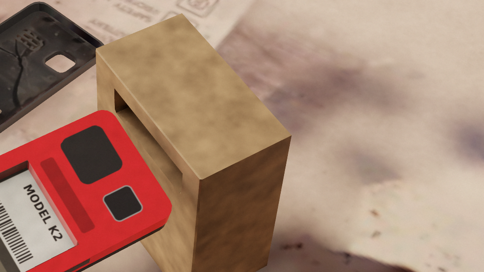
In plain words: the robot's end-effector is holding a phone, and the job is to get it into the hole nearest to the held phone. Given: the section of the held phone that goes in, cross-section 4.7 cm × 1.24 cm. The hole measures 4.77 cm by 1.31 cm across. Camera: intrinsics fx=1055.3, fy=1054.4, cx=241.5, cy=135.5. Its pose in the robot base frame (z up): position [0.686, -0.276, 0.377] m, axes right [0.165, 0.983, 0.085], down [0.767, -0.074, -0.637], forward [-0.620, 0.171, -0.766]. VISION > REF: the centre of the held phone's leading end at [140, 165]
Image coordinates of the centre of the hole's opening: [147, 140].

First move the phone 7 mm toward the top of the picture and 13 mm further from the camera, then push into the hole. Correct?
Not yet. Twist the phone 14° anticlockwise, as seen from its rear end. Then make that move, and push it straight in.

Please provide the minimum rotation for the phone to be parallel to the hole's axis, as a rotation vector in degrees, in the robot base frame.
[-1, 0, 0]

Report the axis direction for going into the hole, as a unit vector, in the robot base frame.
[-0.43, 0.90, 0.00]

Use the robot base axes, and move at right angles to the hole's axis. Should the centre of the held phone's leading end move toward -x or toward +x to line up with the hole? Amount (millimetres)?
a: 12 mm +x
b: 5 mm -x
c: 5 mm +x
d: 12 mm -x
d

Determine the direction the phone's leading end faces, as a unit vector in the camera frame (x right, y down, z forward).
[0.81, -0.41, 0.41]

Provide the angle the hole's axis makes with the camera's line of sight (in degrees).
70°

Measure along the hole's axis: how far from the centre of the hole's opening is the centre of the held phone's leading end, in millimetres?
11 mm

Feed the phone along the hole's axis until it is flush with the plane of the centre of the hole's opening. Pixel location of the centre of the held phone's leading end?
[166, 153]

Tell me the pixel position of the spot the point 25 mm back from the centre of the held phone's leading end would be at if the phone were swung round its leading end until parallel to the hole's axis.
[78, 194]
